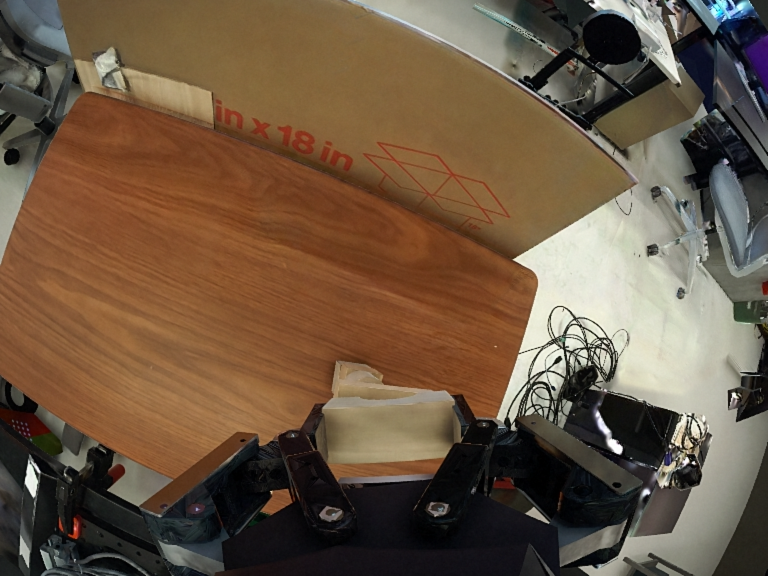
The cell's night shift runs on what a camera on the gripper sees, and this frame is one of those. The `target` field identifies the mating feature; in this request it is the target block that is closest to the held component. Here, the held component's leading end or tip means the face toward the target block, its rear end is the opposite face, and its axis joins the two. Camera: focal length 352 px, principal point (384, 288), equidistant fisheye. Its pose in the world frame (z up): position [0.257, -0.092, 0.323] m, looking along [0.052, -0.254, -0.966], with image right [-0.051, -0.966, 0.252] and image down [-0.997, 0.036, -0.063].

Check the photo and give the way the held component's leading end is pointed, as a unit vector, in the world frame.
[-0.08, -0.27, -0.96]
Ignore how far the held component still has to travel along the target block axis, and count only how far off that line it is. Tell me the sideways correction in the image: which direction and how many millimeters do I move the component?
Right, 1.7 mm
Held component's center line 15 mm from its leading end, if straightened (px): (398, 428)
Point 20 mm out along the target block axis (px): (397, 424)
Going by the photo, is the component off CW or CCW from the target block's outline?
It's off 13.2° CCW.
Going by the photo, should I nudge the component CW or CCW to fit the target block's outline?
Nudge it 13.2° CW.
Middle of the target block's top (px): (387, 413)
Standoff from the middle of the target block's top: 11.6 mm
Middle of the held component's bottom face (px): (390, 420)
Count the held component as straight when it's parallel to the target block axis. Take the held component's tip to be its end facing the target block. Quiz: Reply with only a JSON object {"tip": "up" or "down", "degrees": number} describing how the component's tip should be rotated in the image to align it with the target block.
{"tip": "up", "degrees": 4.0}
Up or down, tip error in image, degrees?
Down 4.0°
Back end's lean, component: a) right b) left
b
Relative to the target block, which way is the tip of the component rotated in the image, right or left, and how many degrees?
Right, 15.9 degrees
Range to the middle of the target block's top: 20.3 cm
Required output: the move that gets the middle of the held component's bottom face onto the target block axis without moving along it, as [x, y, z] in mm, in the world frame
[0.0, -1.7, 0.0]
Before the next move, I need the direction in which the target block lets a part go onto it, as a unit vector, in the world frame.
[0.00, 0.00, -1.00]
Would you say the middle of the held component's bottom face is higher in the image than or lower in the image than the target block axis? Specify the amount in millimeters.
0.1 mm lower
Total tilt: 16.4 degrees
